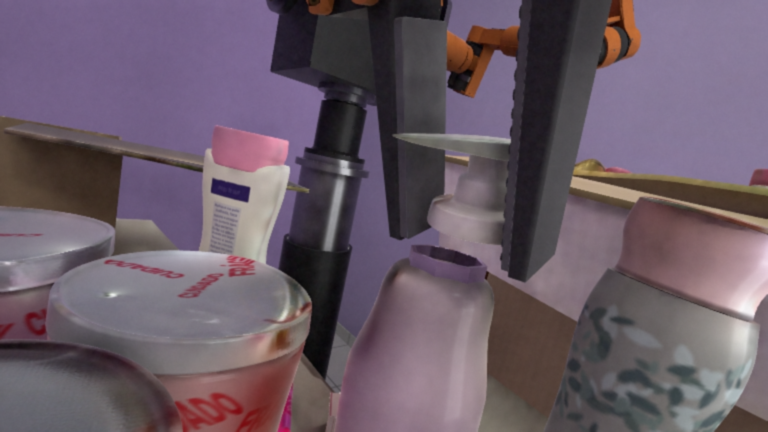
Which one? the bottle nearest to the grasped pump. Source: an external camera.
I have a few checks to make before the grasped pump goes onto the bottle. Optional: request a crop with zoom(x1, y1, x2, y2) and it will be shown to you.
zoom(370, 100, 600, 330)
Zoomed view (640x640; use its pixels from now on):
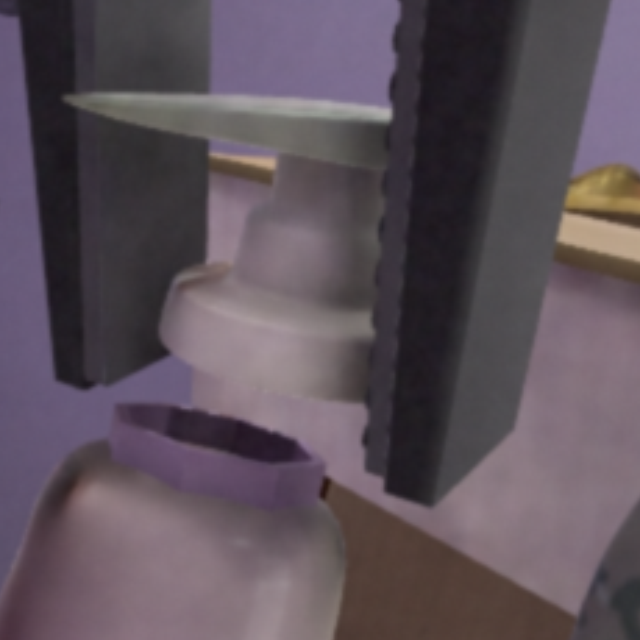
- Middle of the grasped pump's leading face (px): [293, 357]
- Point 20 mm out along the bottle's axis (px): [257, 270]
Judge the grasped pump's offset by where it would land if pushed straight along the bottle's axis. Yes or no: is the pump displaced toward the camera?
Yes
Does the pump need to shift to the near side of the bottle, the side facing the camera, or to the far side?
far
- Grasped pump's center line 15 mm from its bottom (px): [315, 227]
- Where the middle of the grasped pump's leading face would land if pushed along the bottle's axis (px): [269, 453]
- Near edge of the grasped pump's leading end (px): [288, 403]
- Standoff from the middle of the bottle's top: 11.6 mm
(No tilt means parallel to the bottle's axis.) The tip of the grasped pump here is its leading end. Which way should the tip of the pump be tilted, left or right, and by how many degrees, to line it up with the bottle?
Left, 4.5 degrees
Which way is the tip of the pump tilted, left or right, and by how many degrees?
Right, 4.5 degrees
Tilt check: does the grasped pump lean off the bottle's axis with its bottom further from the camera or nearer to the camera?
Further
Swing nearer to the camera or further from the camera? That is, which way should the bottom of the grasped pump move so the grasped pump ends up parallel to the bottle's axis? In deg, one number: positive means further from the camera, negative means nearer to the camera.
-10.0
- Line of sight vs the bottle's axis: 78.1 degrees
